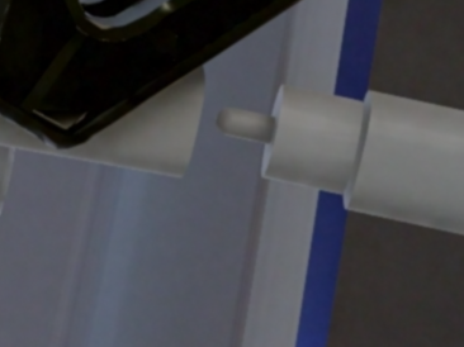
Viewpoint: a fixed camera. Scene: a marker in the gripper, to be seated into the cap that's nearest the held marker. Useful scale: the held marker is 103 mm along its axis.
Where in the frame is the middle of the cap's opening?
[189, 117]

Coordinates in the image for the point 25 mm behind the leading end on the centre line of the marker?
[441, 167]

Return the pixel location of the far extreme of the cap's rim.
[179, 115]

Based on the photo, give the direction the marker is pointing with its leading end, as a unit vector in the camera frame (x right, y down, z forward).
[-0.98, -0.21, 0.00]

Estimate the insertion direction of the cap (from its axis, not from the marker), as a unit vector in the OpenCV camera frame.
[-0.98, -0.17, -0.11]

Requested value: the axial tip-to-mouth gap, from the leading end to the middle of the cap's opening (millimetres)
2.9 mm

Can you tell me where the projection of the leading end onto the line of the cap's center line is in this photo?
[214, 122]

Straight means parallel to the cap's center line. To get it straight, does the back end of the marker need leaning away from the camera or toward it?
Away from the camera

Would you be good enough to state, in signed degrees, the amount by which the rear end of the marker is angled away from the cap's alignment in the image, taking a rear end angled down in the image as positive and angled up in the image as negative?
+2.1°

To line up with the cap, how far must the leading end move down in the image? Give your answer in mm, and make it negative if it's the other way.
0.4
